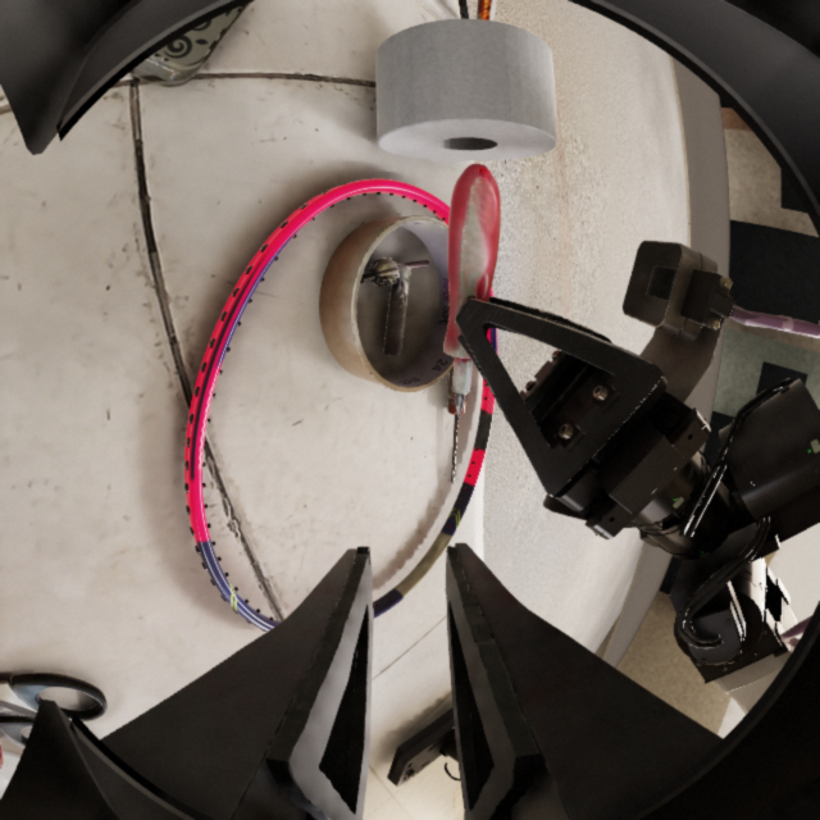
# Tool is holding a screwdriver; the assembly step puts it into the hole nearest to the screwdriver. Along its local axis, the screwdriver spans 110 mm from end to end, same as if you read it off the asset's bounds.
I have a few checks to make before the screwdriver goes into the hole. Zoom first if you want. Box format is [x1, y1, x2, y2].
[330, 0, 620, 290]
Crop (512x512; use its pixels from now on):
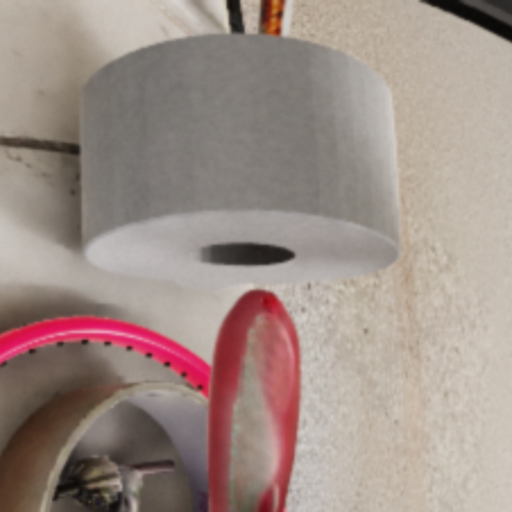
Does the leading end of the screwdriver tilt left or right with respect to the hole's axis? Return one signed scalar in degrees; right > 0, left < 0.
+4
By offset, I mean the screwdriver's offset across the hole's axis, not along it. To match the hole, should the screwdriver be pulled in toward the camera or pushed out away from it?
Pushed out
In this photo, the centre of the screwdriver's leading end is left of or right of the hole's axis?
right
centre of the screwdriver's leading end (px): [260, 290]
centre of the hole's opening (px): [242, 255]
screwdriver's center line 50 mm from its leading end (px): [246, 504]
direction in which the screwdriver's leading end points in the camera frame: [0.05, -0.92, -0.39]
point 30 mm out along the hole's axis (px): [245, 371]
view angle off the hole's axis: 77 degrees
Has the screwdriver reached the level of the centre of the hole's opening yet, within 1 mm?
no
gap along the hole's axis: 12.3 mm
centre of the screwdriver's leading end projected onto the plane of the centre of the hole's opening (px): [259, 240]
